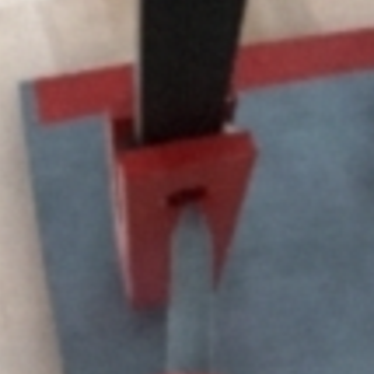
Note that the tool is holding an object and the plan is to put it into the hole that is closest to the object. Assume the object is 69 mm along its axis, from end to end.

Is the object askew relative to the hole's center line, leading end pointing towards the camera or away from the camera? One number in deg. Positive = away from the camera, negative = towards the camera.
16
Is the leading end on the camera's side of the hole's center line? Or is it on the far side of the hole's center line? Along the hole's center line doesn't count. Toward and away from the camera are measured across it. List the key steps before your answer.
Leading end at (192, 207), hole at (187, 200)
Gap along the axis ≈ 3.9 mm
Pushed straight in, it lands at (186, 186)
Its miss has a component of 14.0 px towards the camera
Scale that way ≈ 2.59 px/mm
Offset = 14.0 / 2.59 = 5.4 mm
So: Camera's side
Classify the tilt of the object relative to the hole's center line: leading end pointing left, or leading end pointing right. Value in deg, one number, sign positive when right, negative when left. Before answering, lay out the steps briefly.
Leading end at (192, 207)
20 mm back along its center line: (190, 314)
If it were straight, that would be at (226, 322)
The difference has a component of 31.2 px left
At about 6.84 px/mm, that's 31.2 / 6.84 = 4.6 mm
Its rear end leans asin(4.6 / 20) = 13° that way, so its leading end points right
So: 13
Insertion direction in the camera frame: [-0.25, -0.83, 0.50]
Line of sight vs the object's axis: 50°
